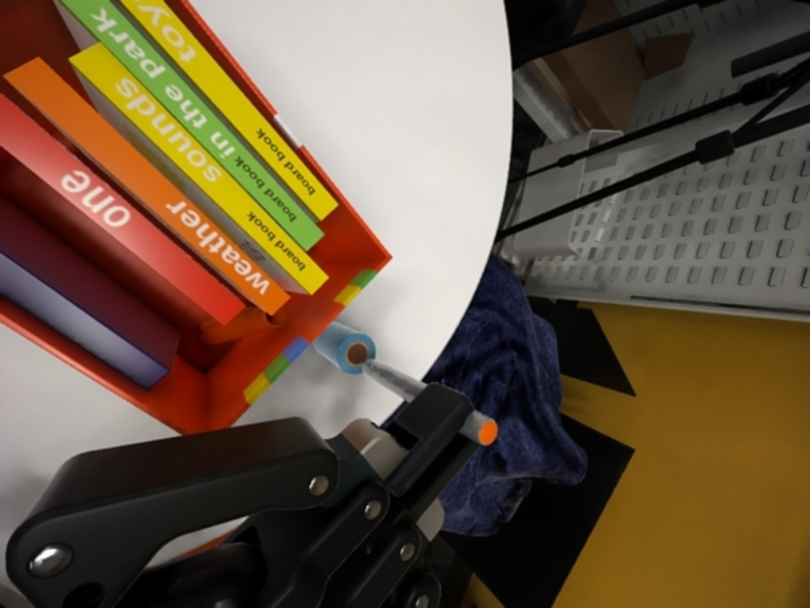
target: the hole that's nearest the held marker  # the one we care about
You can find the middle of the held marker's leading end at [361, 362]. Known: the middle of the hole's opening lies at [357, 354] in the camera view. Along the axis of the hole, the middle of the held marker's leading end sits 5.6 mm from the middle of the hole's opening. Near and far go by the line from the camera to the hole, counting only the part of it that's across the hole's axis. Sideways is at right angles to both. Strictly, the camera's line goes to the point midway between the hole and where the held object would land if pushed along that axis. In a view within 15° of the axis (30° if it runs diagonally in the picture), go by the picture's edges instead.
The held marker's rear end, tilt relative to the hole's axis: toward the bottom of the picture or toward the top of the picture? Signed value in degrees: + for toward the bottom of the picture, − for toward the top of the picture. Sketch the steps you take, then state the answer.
Leading end at [361, 362]
50 mm back along its center line: [407, 388]
If it were straight, that would be at [406, 390]
The difference has a component of 2.1 px toward the top of the picture
At about 2.31 px/mm, that's 2.1 / 2.31 = 0.9 mm
Its rear end leans asin(0.9 / 50) = 1° that way, so its leading end points toward the bottom of the picture
Final answer: -1

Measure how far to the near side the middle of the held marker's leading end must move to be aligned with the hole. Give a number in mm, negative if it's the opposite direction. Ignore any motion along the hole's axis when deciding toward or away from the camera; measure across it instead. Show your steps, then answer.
Leading end at [361, 362], hole at [357, 354]
Gap along the axis ≈ 5.6 mm
Pushed straight in, it lands at [358, 360]
Its miss has a component of 3.8 px to the far side
Scale that way ≈ 1.54 px/mm
Offset = 3.8 / 1.54 = 2.5 mm
Final answer: +2.5
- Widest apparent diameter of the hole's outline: 22 px
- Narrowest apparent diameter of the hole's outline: 19 px
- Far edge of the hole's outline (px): [365, 359]
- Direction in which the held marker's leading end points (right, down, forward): [-0.51, -0.08, 0.86]
